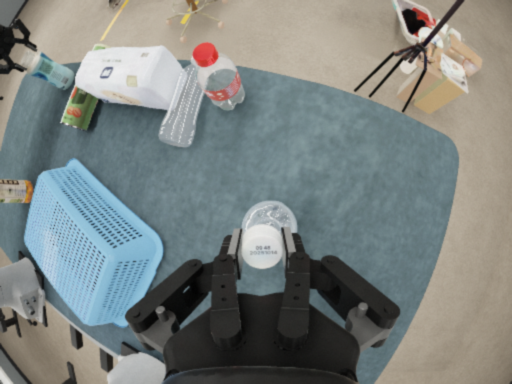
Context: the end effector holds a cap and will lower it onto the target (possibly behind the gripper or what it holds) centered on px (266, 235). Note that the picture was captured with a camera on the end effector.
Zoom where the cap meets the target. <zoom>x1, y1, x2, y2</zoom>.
<zoom>220, 190, 320, 290</zoom>
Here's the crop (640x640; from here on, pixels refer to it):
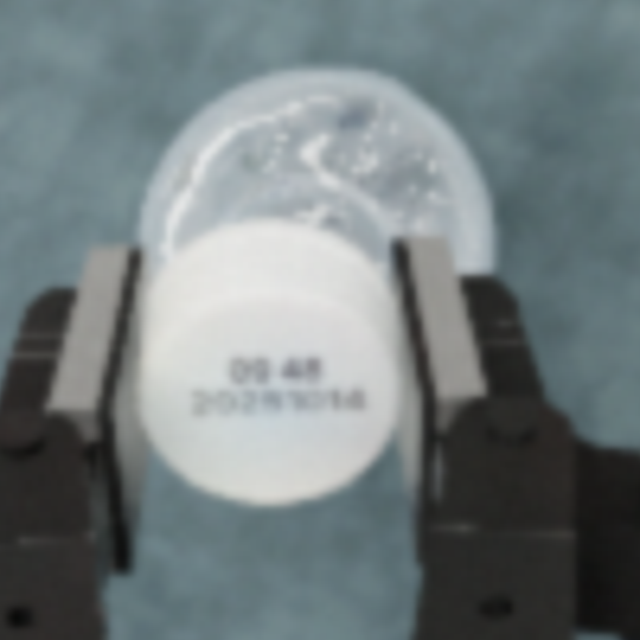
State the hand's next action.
Swing the cap's tail end 5 deg to the left and 21 deg toward the top of the picture, pivoting on its leading end. Then slide it straight on.
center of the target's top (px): (296, 288)
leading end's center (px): (270, 333)
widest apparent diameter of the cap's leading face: 259 px
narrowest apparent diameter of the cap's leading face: 218 px
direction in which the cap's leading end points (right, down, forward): [0.03, -0.33, 0.94]
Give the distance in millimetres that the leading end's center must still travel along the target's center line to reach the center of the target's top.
Hard to tell from nearly end-on: probably 28 to 50 mm. A side view would settle it.
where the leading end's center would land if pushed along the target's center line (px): (292, 289)
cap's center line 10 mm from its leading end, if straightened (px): (261, 350)
